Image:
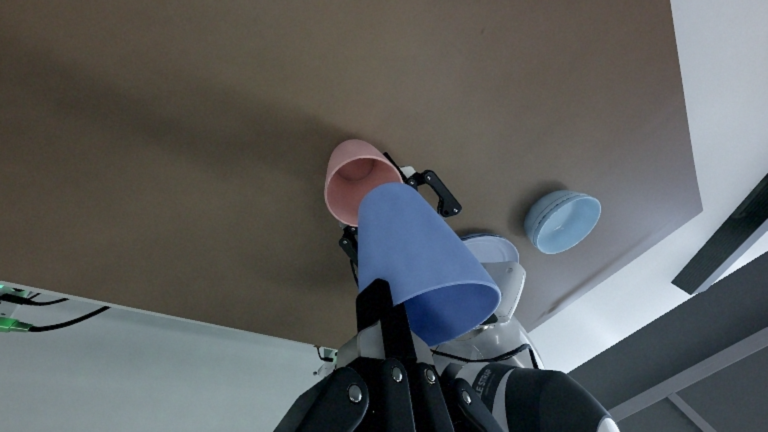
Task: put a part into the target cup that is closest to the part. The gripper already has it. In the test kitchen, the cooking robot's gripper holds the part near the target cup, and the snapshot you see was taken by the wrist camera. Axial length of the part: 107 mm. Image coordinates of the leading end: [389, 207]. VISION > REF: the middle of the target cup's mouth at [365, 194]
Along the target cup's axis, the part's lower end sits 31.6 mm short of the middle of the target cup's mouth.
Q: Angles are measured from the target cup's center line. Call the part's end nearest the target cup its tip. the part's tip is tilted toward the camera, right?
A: yes
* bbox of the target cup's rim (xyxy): [326, 158, 400, 225]
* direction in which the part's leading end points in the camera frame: [-0.23, -0.65, 0.72]
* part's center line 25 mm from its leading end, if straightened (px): [396, 222]
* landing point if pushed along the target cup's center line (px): [381, 191]
